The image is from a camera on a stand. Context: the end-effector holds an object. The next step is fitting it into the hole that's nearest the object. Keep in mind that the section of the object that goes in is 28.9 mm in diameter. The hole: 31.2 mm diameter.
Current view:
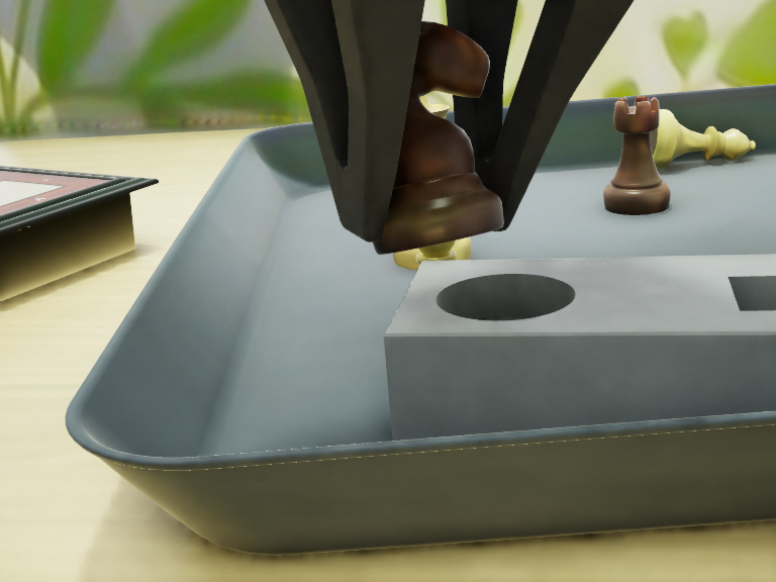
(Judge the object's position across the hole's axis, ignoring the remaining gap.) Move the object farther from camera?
Yes

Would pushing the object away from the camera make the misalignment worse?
No

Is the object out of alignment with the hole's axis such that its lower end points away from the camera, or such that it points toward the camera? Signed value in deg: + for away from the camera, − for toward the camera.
-14

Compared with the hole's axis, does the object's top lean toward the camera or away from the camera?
Away

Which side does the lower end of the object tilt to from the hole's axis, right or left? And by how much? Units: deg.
Right, 9°

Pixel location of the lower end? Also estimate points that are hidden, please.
(440, 241)

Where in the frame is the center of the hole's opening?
(505, 295)

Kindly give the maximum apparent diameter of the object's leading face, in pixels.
132 px

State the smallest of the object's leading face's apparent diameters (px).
6 px

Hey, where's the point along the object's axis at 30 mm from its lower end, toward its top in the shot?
(410, 102)

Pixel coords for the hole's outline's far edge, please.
(502, 274)

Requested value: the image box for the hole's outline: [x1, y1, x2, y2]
[436, 273, 575, 320]

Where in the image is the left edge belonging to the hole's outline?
(435, 299)

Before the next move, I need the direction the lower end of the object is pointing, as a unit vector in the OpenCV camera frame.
[0.21, 0.97, 0.08]

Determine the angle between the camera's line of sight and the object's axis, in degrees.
88°

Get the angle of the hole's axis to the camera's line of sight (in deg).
70°

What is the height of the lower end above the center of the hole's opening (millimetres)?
16 mm

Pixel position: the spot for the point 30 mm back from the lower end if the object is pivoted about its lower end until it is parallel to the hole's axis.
(430, 100)

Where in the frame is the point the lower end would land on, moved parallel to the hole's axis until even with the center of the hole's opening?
(445, 312)

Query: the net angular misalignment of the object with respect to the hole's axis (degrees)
16°
